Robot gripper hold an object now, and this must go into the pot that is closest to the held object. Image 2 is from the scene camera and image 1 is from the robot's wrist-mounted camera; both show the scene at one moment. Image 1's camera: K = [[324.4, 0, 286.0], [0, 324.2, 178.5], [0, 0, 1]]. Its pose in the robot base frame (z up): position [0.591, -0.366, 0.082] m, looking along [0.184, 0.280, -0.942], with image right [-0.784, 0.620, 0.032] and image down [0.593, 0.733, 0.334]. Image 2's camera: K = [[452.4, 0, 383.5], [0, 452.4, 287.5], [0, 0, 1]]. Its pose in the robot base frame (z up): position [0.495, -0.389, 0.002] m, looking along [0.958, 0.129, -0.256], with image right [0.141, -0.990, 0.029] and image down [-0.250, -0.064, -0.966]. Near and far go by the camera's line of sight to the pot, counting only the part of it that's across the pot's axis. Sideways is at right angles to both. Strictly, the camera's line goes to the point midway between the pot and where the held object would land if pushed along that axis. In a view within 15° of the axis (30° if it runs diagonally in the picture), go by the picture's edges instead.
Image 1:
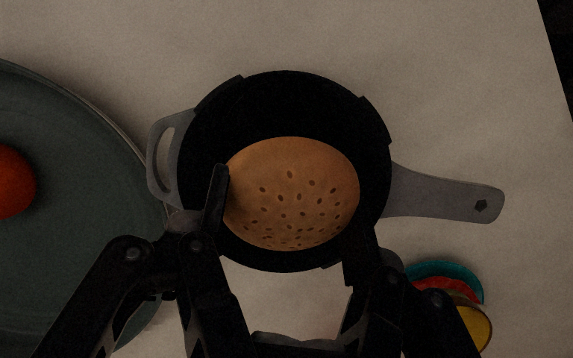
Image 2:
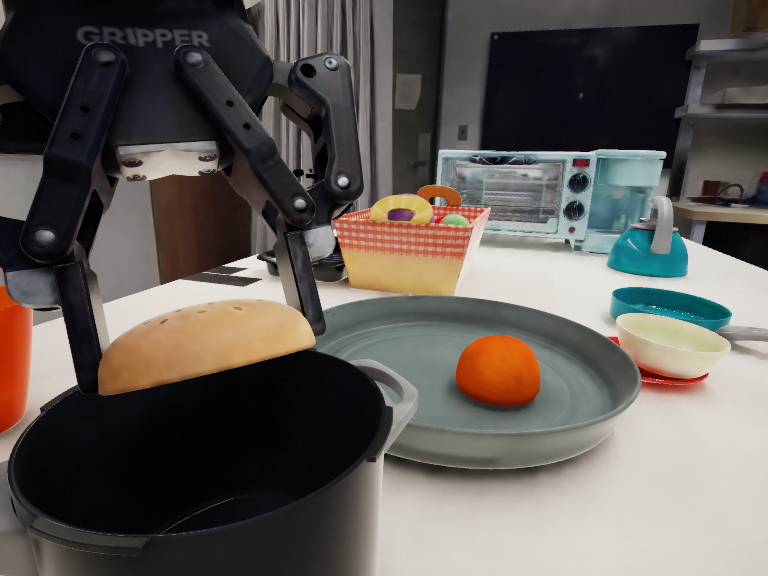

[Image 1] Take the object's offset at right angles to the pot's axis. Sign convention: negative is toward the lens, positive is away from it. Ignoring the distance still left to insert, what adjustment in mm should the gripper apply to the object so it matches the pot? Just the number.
0.9
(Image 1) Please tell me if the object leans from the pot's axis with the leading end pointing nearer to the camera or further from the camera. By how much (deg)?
Nearer, 23°
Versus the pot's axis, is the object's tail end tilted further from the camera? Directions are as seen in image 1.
Yes
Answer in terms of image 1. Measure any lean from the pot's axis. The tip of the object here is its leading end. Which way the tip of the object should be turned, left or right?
It should be turned to the left.
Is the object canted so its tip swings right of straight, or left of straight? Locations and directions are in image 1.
Right
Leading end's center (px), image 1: (287, 191)
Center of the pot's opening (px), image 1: (285, 182)
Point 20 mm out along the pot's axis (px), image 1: (286, 197)
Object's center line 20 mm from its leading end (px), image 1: (287, 223)
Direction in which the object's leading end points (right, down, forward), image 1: [0.01, -0.68, 0.73]
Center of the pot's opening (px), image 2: (220, 408)
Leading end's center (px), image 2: (217, 369)
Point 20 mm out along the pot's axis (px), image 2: (217, 354)
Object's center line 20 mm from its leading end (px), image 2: (205, 310)
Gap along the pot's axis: 15.1 mm
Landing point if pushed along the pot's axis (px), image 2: (220, 410)
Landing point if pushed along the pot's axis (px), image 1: (286, 181)
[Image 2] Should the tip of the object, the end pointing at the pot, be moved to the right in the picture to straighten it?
No
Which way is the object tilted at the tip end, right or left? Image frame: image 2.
Right
